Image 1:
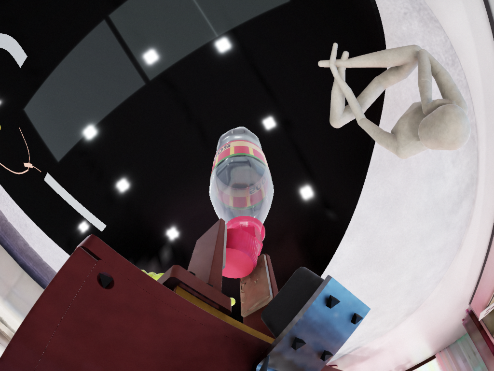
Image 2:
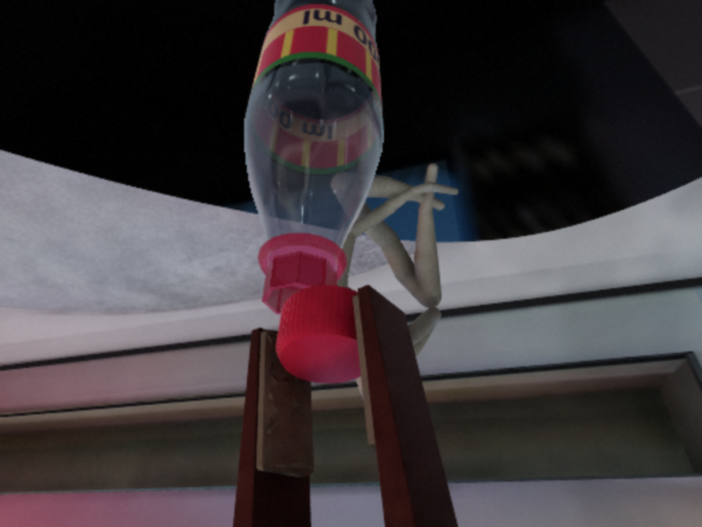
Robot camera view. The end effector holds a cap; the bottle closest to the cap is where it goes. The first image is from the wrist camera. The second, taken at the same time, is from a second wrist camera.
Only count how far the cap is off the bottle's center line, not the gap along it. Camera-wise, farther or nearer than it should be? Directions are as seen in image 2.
Nearer
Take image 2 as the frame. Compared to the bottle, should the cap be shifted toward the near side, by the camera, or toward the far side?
Toward the far side, 5.6 mm.
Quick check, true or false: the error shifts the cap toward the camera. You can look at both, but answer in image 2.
True
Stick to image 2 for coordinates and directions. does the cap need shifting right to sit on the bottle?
no
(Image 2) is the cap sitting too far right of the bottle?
yes
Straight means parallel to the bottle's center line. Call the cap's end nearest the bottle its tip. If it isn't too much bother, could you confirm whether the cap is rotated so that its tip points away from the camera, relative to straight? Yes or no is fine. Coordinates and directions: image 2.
Yes
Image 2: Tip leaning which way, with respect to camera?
Away from the camera.
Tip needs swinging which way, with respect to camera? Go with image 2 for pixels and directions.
Toward the camera.
